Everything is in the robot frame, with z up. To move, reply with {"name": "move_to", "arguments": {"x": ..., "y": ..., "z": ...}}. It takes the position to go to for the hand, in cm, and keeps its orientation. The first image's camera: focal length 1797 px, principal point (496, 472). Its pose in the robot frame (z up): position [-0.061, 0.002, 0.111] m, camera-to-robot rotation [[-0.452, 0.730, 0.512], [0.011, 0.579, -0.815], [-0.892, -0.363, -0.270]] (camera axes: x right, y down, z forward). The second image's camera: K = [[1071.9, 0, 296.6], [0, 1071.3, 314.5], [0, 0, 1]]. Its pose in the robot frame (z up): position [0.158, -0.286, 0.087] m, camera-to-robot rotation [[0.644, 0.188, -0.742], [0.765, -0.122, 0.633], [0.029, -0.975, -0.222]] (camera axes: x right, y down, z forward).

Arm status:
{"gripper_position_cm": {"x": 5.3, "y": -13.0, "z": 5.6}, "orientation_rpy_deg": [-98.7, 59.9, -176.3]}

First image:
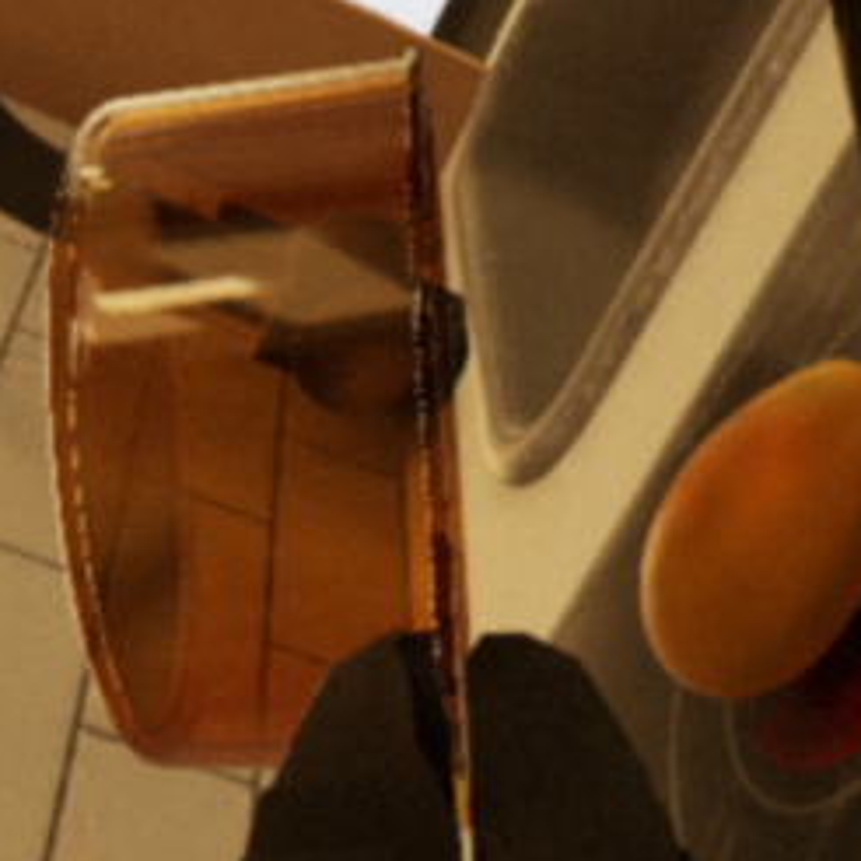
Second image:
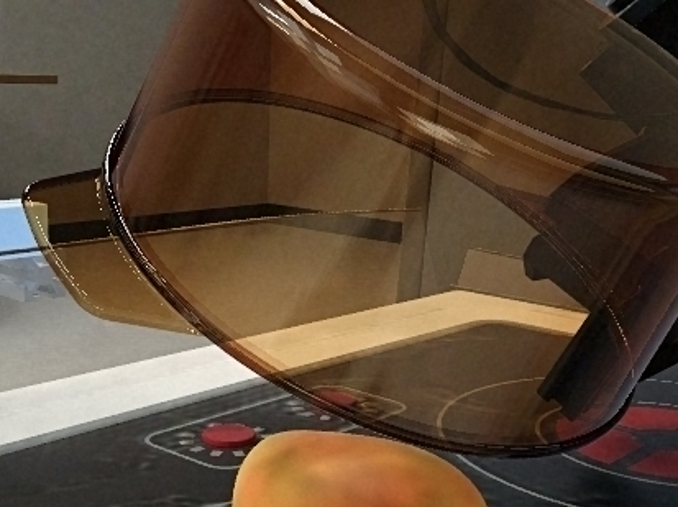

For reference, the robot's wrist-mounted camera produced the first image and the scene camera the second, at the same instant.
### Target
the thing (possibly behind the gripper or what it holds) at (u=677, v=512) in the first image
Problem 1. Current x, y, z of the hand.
{"x": 5.3, "y": -13.0, "z": 5.6}

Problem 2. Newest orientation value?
[-98.7, 59.9, -176.3]

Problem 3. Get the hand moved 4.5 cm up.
{"name": "move_to", "arguments": {"x": 5.3, "y": -13.0, "z": 10.1}}

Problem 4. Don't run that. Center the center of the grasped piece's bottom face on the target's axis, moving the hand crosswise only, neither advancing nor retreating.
{"name": "move_to", "arguments": {"x": 5.3, "y": -13.0, "z": 5.6}}
